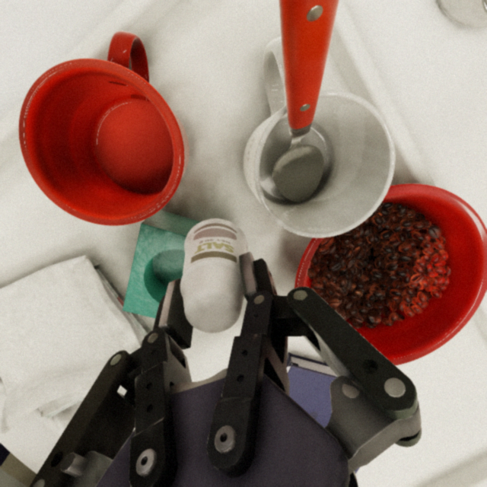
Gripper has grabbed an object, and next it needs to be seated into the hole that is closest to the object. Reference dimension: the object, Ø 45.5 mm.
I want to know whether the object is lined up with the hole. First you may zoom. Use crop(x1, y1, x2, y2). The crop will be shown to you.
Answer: crop(140, 160, 380, 400)
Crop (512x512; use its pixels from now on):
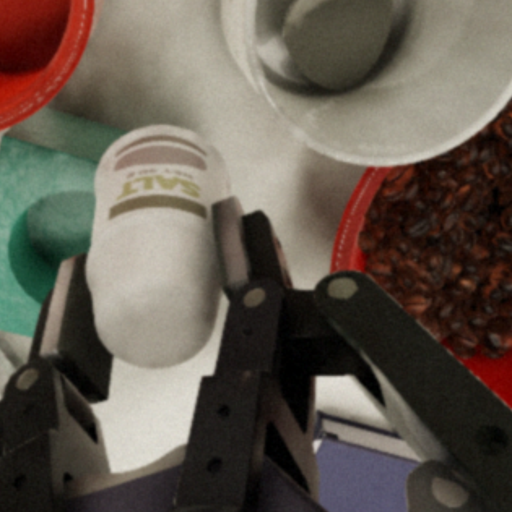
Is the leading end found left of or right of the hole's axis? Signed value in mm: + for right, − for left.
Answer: 22.1
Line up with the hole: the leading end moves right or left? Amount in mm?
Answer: 22.1 mm left
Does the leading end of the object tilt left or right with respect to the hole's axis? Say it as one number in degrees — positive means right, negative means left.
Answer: -3
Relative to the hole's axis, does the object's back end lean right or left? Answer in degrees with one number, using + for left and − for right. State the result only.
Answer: -3
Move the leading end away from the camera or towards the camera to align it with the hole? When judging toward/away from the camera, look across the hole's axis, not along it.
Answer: away
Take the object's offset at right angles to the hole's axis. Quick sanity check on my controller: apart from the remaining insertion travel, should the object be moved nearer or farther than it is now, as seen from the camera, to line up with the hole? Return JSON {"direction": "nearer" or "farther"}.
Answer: {"direction": "farther"}
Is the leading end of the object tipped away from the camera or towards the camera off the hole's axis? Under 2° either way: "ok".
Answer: towards
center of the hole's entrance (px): (78, 255)
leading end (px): (163, 186)
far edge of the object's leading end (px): (146, 240)
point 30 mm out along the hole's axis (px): (62, 295)
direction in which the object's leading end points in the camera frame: [-0.06, -0.47, 0.88]
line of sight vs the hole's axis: 27°
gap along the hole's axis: 11.4 mm
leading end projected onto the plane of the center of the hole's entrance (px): (164, 175)
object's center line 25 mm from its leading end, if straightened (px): (160, 213)
